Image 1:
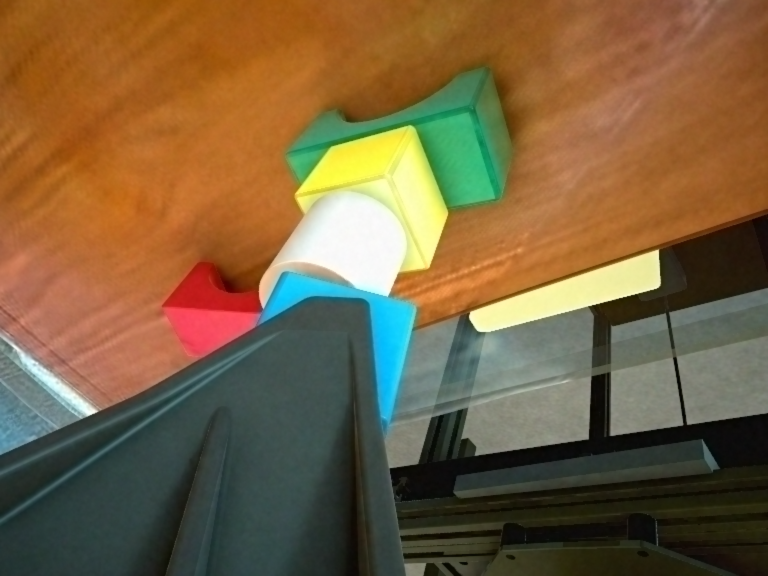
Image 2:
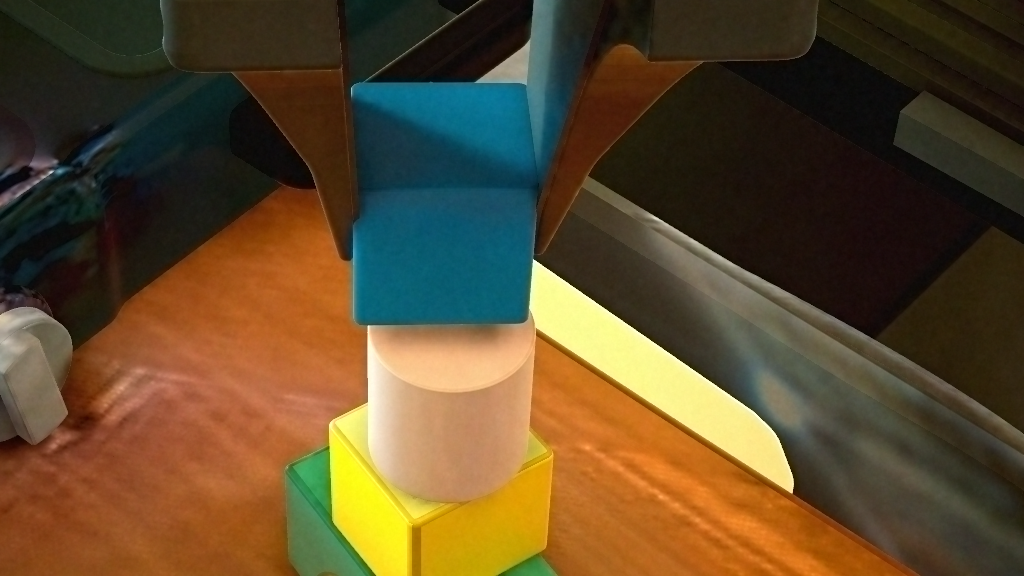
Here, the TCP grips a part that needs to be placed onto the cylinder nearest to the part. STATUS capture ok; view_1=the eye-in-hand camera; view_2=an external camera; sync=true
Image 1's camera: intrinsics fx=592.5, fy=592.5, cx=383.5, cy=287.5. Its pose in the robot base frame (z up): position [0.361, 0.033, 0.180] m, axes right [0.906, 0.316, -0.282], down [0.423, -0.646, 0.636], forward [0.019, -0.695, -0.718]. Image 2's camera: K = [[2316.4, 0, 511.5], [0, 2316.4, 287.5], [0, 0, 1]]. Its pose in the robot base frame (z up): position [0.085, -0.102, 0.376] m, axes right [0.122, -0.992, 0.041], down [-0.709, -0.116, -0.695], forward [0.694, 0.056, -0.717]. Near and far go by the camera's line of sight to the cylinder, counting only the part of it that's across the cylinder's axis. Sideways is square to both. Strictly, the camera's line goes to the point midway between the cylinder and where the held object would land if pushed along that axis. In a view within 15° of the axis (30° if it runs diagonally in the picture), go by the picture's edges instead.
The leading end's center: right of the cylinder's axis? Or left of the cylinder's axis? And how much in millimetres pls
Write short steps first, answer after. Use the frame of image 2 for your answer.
Leading end at (438, 269), cylinder at (451, 327)
Gap along the axis ≈ 5.5 mm
Pushed straight on, it lands at (437, 291)
Its miss has a component of 15.1 px left
Scale that way ≈ 5.86 px/mm
Offset = 15.1 / 5.86 = 2.6 mm
Answer: Left, 2.6 mm
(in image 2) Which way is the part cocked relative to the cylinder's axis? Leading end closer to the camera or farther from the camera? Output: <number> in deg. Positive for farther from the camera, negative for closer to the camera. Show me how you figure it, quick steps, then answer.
Leading end at (438, 269)
20 mm back along its center line: (440, 176)
If it were straight, that would be at (440, 183)
The difference has a component of 7.2 px farther from the camera
At about 4.17 px/mm, that's 7.2 / 4.17 = 1.7 mm
Its back end leans asin(1.7 / 20) = 5° that way, so its leading end points closer to the camera
Answer: -5
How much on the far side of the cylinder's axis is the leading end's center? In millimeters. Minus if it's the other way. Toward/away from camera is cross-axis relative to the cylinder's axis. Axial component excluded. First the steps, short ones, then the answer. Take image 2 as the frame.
Image 2: leading end at (438, 269), cylinder at (451, 327)
Image 1: leading end at (342, 332), cylinder at (314, 310)
Let g be the gap along the axis, d the offset away from image 2's camera, and s the offset to the right in image 2
s ≈ -2.6 mm
In image 2 it looks 9.9 mm out along the axis: 0.68 g + 0.73 d = 9.9
In image 1 it looks 7.7 mm across the axis (right is positive): 0.98 d + 0.21 s = 7.7
Solving: g = 5.5 mm, d = 8.4 mm
Answer: 8.4
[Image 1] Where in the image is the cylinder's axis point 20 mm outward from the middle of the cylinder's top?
(279, 374)
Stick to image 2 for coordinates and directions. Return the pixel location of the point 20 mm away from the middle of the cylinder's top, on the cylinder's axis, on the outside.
(454, 243)
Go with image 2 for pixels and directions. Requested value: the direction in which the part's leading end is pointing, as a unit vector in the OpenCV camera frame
[-0.04, 0.75, 0.65]
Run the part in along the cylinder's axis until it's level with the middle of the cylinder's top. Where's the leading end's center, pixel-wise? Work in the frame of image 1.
(350, 315)
